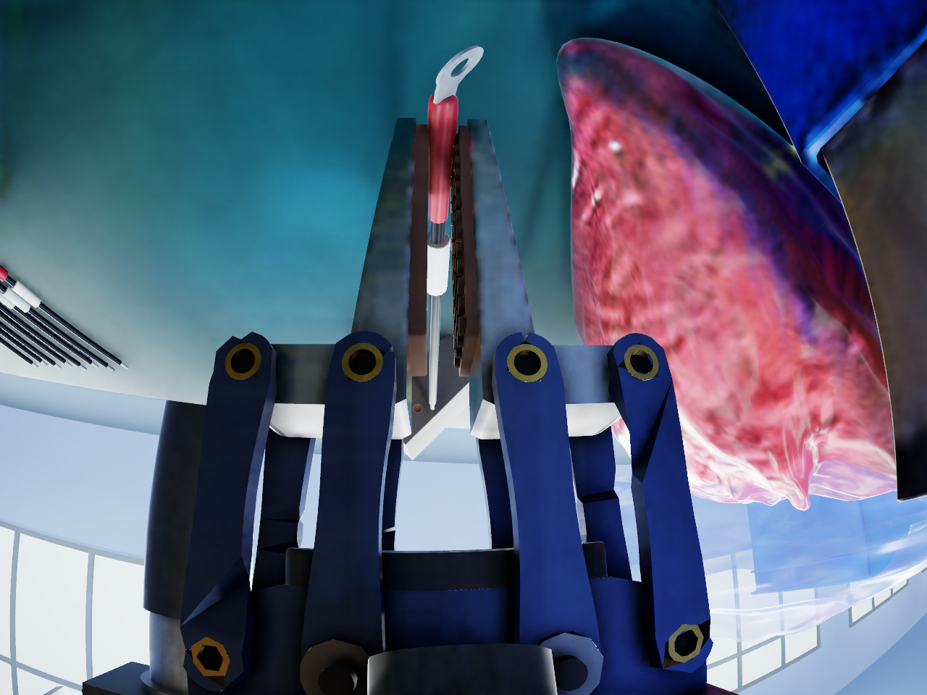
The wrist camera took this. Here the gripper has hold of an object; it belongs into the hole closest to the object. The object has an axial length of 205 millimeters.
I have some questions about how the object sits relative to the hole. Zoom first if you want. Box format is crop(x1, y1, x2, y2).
crop(380, 370, 480, 470)
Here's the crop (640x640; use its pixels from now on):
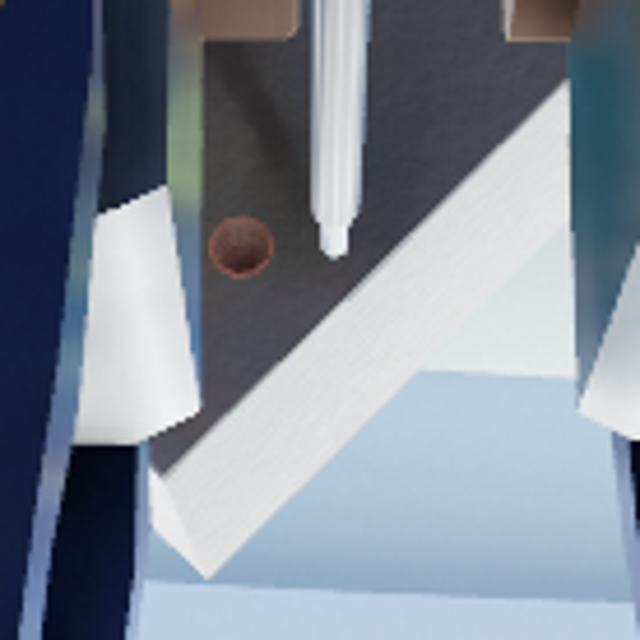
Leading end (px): [334, 244]
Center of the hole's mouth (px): [241, 246]
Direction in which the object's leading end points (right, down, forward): [-0.07, 0.45, 0.89]
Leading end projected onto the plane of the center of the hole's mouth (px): [335, 250]
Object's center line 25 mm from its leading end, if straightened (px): [315, 140]
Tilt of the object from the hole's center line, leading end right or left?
Left
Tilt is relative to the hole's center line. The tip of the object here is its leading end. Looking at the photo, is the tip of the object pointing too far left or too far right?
It's pointing too far left.
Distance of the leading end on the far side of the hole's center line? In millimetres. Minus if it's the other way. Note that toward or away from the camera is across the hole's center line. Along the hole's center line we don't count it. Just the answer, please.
-2.3
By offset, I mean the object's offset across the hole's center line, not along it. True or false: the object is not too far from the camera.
True
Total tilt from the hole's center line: 4°
